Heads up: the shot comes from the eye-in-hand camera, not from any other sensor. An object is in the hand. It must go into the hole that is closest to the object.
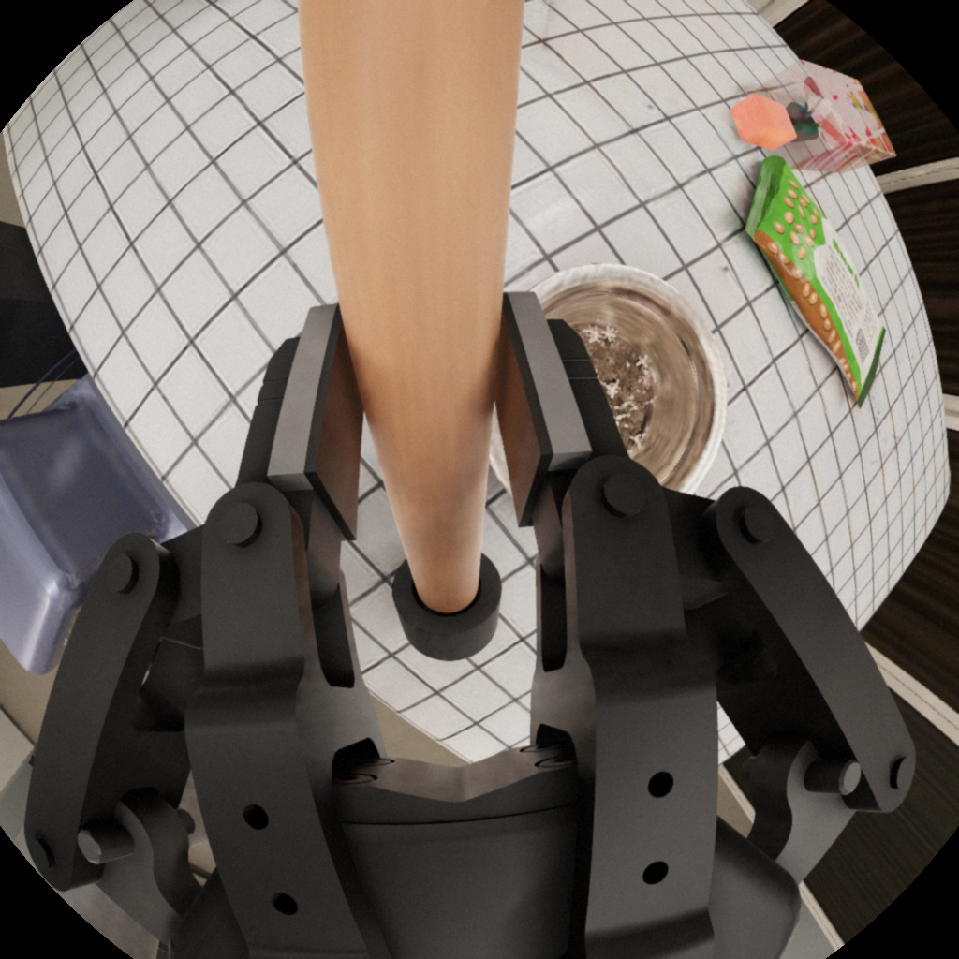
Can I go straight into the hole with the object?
Not yet. Swing the object's tail end 11.7° to the far side, pivoting on its leading end. Shift the object 2 mm to the far side. Then guide it straight in.
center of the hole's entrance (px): (446, 585)
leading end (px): (447, 585)
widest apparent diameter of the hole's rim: 70 px
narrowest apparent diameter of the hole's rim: 59 px
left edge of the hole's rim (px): (411, 588)
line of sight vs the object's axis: 19.6°
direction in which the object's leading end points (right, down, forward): [-0.03, 0.56, 0.83]
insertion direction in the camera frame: [-0.02, 0.72, 0.69]
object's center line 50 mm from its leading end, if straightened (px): (440, 507)
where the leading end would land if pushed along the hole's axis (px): (447, 589)
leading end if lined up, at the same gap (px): (446, 580)
